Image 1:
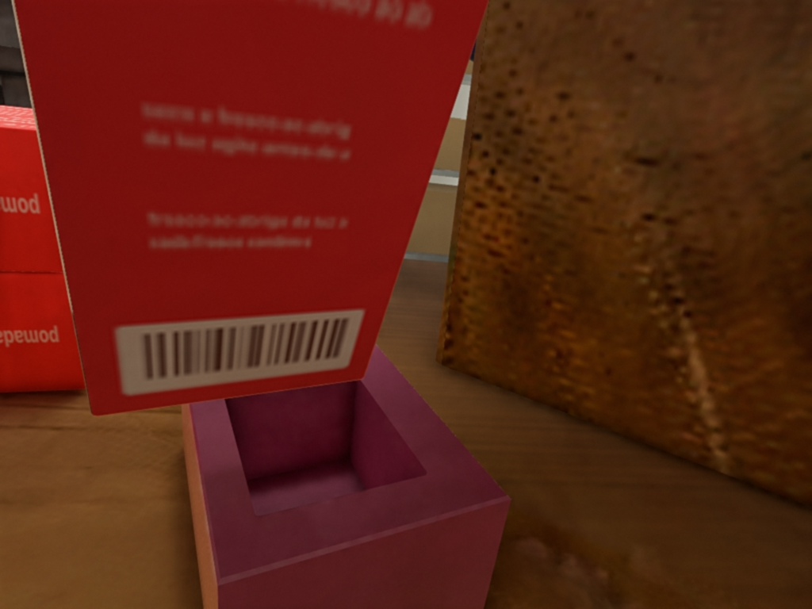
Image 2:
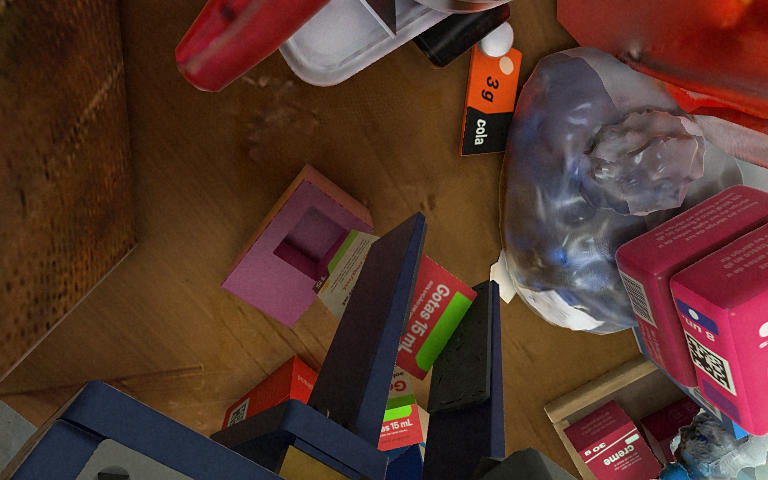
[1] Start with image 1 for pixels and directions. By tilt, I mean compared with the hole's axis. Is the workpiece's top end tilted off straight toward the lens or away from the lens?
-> Toward the lens, 19 degrees.

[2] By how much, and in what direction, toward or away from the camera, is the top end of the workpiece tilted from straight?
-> 19° toward the camera

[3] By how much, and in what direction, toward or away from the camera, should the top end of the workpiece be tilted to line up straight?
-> 19° away from the camera

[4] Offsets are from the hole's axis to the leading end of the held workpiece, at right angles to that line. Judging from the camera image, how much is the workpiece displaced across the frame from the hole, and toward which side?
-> 17 mm toward the left

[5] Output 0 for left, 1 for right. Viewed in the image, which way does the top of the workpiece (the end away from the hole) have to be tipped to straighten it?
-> 0

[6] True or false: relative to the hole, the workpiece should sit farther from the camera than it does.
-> True

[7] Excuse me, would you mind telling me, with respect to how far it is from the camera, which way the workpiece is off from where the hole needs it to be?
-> Too near the camera
